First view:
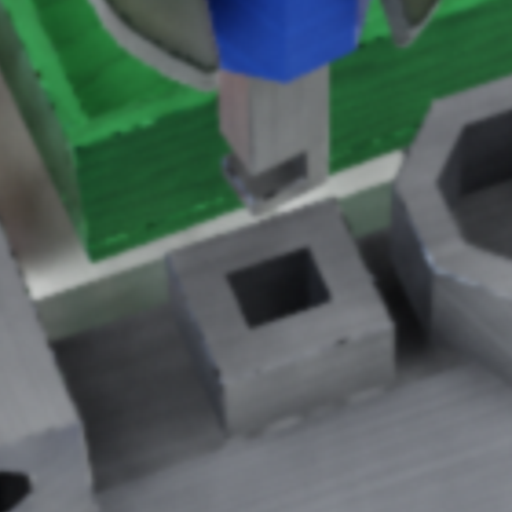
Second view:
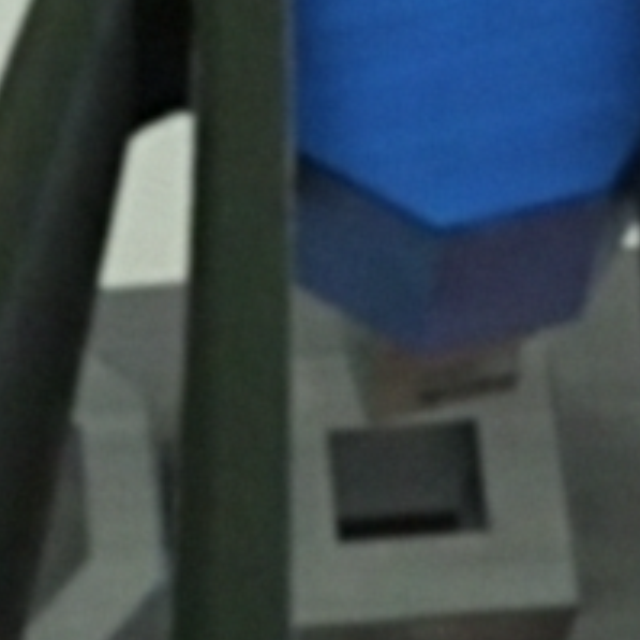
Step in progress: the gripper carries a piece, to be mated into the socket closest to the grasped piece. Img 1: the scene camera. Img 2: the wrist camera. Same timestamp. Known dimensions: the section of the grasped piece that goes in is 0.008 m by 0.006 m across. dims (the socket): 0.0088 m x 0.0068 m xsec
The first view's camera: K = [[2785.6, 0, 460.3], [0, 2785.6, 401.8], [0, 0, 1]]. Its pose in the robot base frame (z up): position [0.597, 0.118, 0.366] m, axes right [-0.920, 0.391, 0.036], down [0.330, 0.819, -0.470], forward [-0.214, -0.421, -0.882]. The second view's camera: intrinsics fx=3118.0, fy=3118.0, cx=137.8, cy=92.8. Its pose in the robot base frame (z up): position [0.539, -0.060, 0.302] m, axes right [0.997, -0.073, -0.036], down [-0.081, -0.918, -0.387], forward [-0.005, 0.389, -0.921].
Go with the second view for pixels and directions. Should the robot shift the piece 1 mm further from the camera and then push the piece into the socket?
No. That move goes the wrong way. Twist the piece 9° clockwise, as seen from its tail end. Shift the piece 1 mm nearer to the camera. Then push it straight in.
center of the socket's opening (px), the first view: (279, 287)
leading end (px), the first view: (275, 177)
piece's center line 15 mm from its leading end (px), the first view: (273, 81)
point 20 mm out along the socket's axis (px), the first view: (274, 176)
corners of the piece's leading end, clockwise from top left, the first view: (220, 172), (296, 135), (330, 183), (253, 220)
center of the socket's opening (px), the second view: (407, 480)
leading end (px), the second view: (427, 353)
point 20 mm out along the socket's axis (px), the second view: (424, 372)
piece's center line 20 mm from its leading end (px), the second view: (443, 219)
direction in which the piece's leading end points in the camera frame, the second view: [0.05, 0.38, 0.93]
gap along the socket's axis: 21 mm
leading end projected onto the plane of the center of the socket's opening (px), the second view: (408, 468)
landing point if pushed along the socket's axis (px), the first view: (280, 293)

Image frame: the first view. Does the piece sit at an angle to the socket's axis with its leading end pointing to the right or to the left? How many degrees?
left, 1°
